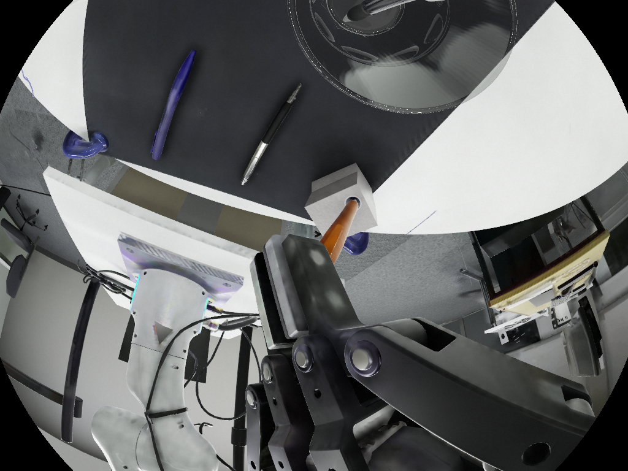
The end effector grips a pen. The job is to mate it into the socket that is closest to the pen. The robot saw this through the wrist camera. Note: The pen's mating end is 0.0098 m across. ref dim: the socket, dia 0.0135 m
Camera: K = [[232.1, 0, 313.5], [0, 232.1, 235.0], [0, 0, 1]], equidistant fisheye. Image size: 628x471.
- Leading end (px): [355, 200]
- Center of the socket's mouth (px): [352, 203]
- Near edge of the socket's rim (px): [353, 196]
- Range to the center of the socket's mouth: 21.1 cm
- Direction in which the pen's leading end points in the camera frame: [0.30, -0.38, 0.88]
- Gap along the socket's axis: 0.2 cm
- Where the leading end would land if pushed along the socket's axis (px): [355, 199]
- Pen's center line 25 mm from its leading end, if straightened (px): [354, 213]
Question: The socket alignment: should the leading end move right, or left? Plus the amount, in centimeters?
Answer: 0.2 cm left
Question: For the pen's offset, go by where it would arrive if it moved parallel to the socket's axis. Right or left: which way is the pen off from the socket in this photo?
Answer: It's off to the right.
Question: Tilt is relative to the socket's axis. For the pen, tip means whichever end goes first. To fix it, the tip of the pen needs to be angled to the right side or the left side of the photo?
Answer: It needs to be angled to the left side.
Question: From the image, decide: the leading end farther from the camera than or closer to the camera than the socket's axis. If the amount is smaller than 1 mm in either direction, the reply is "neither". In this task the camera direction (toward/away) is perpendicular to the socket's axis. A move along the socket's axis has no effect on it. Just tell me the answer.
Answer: Closer
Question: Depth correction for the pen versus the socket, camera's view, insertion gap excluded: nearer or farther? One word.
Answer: farther
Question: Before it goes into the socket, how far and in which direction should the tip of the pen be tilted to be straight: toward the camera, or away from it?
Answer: 10° toward the camera
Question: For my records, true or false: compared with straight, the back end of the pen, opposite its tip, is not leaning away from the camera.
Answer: True
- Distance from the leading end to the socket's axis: 0.4 cm
